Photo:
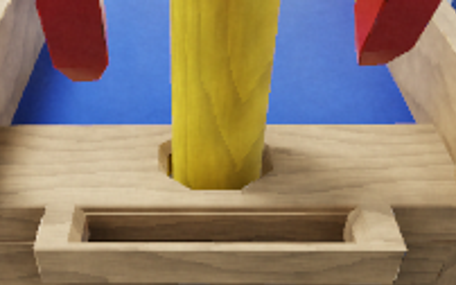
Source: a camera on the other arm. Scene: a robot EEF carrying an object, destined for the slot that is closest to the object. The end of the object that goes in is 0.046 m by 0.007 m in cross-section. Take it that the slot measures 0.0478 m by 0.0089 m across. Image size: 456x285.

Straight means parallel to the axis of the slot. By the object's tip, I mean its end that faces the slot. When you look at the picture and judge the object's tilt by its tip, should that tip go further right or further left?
The tip should go further right.
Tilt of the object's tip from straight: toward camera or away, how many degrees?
Away, 30°
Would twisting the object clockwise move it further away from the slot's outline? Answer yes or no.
No
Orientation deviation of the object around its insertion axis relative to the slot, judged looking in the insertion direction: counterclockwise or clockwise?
counterclockwise
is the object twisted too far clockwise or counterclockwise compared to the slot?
counterclockwise
